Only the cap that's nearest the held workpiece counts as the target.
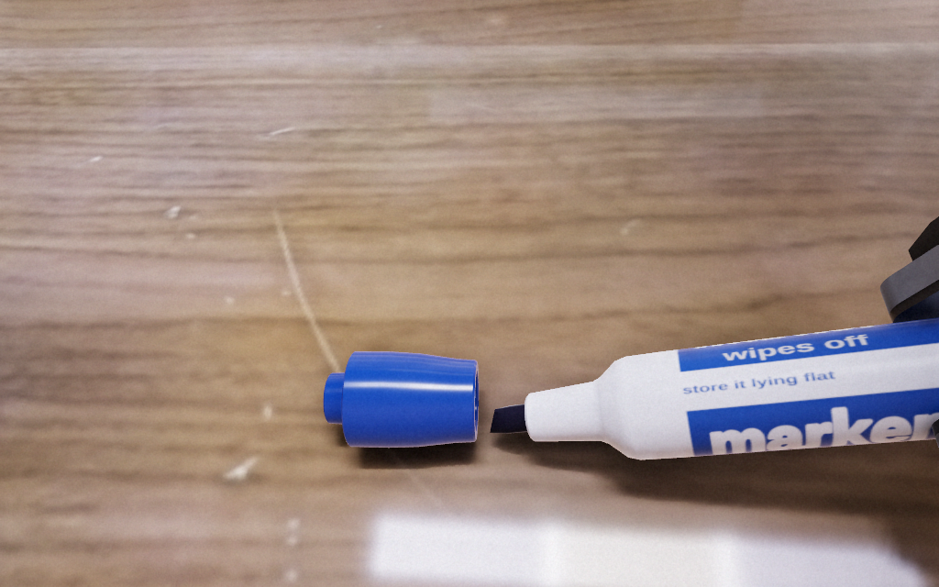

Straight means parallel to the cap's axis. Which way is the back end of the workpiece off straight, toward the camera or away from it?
Toward the camera, by 16°.
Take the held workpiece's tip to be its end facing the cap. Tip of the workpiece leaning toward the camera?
No
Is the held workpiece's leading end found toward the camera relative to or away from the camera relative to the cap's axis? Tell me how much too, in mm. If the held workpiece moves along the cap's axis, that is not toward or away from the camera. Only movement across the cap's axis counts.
Unclear from this view: probably between 4.0 mm toward and 10.0 mm away. A closer look or another angle would help.
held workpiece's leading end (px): (487, 425)
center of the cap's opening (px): (476, 400)
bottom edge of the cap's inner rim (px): (476, 429)
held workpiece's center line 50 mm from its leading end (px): (773, 398)
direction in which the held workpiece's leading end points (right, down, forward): [-0.94, 0.16, 0.31]
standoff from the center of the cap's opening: 2.1 mm
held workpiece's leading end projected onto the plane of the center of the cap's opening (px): (476, 425)
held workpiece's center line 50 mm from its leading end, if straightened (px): (758, 431)
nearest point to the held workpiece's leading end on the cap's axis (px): (487, 400)
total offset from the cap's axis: 4.9 mm
